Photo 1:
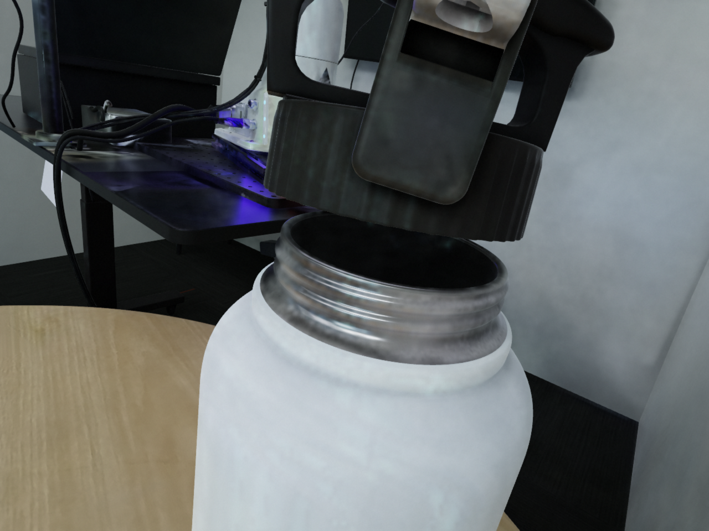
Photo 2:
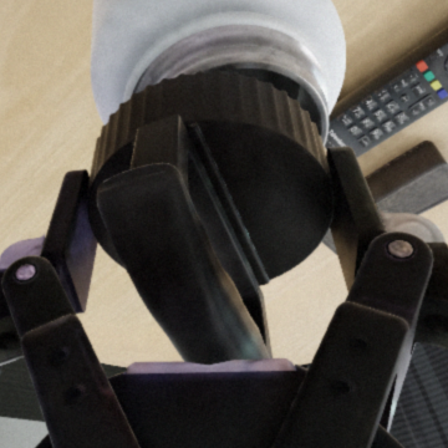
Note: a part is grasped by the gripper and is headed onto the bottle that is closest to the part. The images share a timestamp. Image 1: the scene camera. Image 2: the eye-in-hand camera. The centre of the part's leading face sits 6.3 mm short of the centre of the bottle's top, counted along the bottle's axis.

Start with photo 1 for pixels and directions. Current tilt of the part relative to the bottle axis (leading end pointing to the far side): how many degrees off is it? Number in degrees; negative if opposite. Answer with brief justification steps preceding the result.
Leading end at [391, 208]
10 mm back along its center line: [399, 171]
If it were straight, that would be at [398, 171]
The difference has a component of 0.6 px to the far side
At about 0.53 px/mm, that's 0.6 / 0.53 = 1.1 mm
Its back end leans asin(1.1 / 10) = 6° that way, so its leading end points to the near side
Answer: -6
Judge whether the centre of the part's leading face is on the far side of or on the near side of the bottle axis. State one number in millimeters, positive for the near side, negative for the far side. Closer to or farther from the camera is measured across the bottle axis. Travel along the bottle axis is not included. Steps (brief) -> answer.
Photo 1: leading end at [391, 208], bottle at [394, 242]
Photo 2: leading end at [206, 168], bottle at [234, 144]
Let g be the gap along the axis, d the offset away from photo 1's camera, and s the offset to the right in photo 1
s ≈ -2.7 mm
In photo 1 it looks 8.8 mm out along the axis: 0.96 g + 0.29 d = 8.8
In photo 2 it looks -10.2 mm across the axis (right is positive): -0.98 d + 0.19 s = -10.2
Solving: g = 6.2 mm, d = 9.9 mm
Answer: -9.9
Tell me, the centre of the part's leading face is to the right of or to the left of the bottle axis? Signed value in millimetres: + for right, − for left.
-2.7
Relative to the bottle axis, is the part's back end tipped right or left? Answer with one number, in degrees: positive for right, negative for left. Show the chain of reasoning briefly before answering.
Leading end at [391, 208]
10 mm back along its center line: [399, 171]
If it were straight, that would be at [398, 171]
The difference has a component of 0.2 px right
At about 3.78 px/mm, that's 0.2 / 3.78 = 0.1 mm
Its back end leans asin(0.1 / 10) = 1° that way, so its leading end points left
Answer: +1
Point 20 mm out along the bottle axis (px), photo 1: [411, 163]
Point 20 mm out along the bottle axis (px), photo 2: [247, 188]
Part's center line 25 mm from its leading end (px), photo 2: [208, 229]
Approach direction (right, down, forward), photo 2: [-0.04, -0.66, 0.75]
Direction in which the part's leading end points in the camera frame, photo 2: [0.06, -0.67, 0.74]
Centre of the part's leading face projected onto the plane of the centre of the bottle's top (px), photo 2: [203, 154]
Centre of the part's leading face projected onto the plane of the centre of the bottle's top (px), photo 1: [387, 230]
